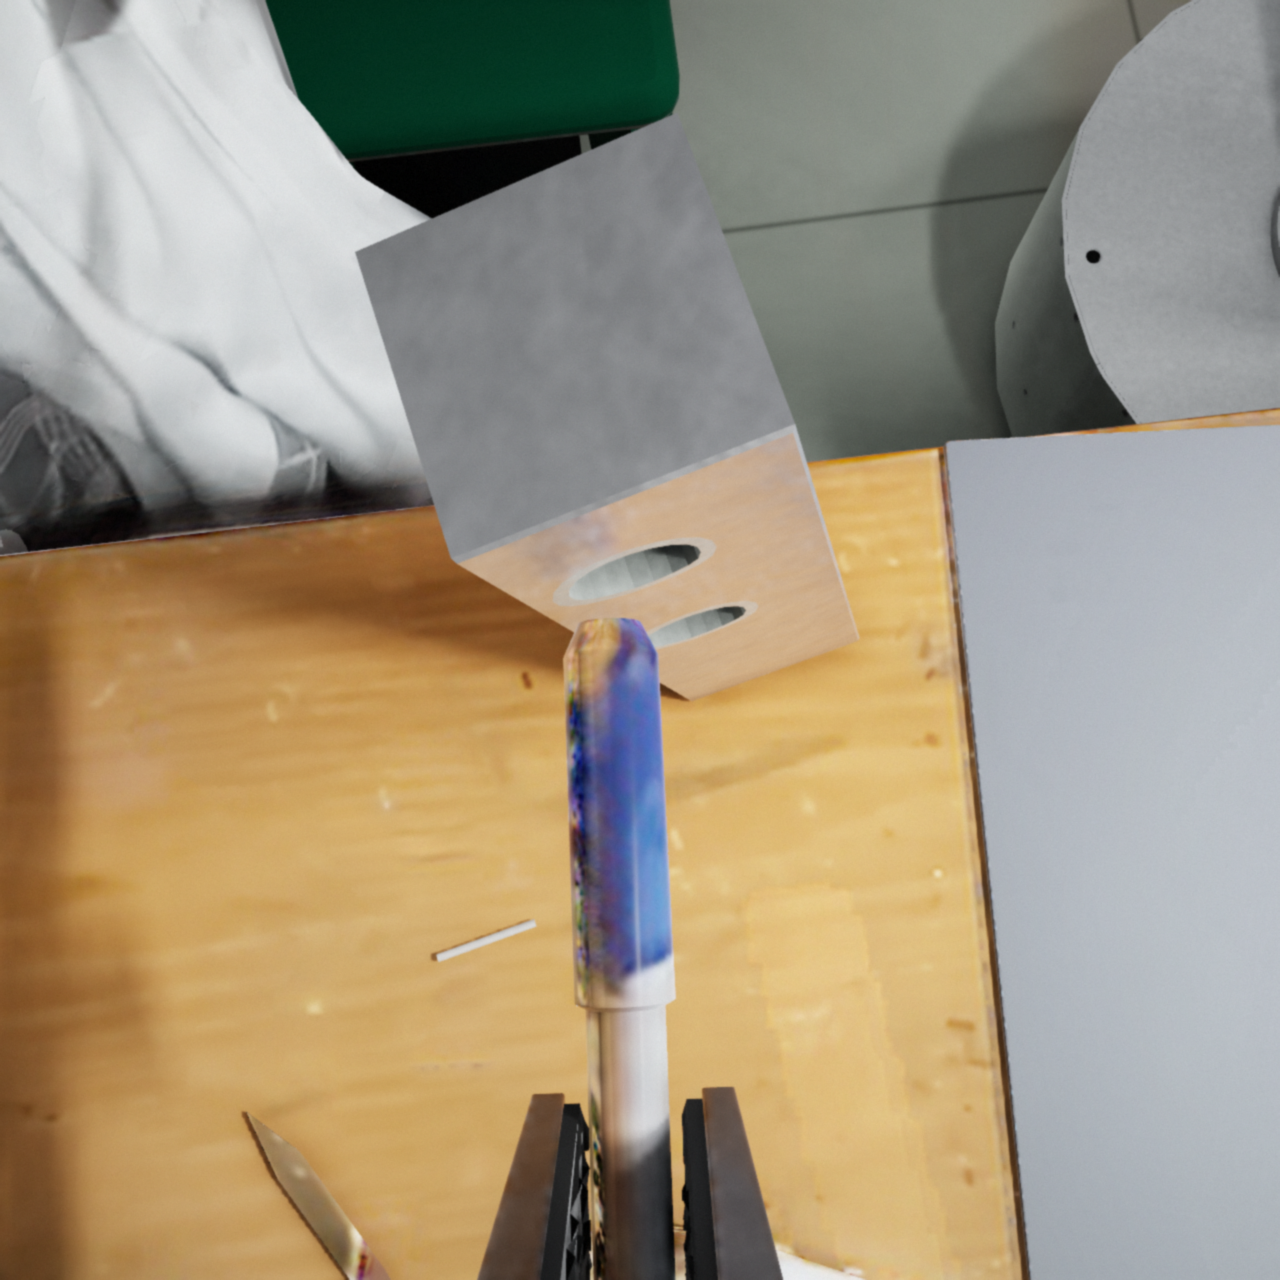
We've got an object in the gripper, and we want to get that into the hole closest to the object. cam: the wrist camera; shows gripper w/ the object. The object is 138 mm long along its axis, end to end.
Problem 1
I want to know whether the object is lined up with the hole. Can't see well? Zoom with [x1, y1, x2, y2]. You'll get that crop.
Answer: [420, 380, 910, 870]
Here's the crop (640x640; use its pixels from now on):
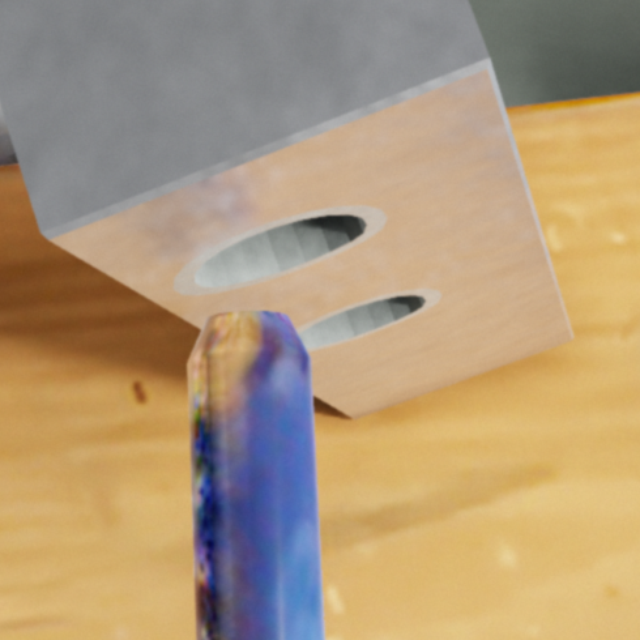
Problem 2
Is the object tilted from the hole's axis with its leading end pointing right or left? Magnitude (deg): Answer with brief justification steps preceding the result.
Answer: Leading end at [247, 316]
20 mm back along its center line: [255, 524]
If it were straight, that would be at [314, 513]
The difference has a component of 60.0 px left
At about 10.58 px/mm, that's 60.0 / 10.58 = 5.7 mm
Its back end leans asin(5.7 / 20) = 17° that way, so its leading end points right
Answer: 17 degrees right
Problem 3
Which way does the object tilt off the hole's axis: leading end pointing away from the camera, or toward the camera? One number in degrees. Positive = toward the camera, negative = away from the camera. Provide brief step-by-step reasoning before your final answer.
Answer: If it were straight, the object would be seen about 77° from end-on
It's seen about 82° from end-on
Its back end leans 82 - 77 = 5° away from the camera, so its leading end points toward the camera
Answer: +5
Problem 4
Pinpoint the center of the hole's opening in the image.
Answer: [281, 251]
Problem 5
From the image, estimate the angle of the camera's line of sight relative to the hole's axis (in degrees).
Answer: 76
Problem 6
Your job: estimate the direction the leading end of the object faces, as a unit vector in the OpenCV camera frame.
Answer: [-0.04, -0.99, 0.12]
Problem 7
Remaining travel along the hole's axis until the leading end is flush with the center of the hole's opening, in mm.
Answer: 5.1 mm
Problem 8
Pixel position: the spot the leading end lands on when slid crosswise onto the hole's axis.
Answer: [297, 299]
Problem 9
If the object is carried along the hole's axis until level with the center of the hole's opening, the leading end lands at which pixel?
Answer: [231, 267]
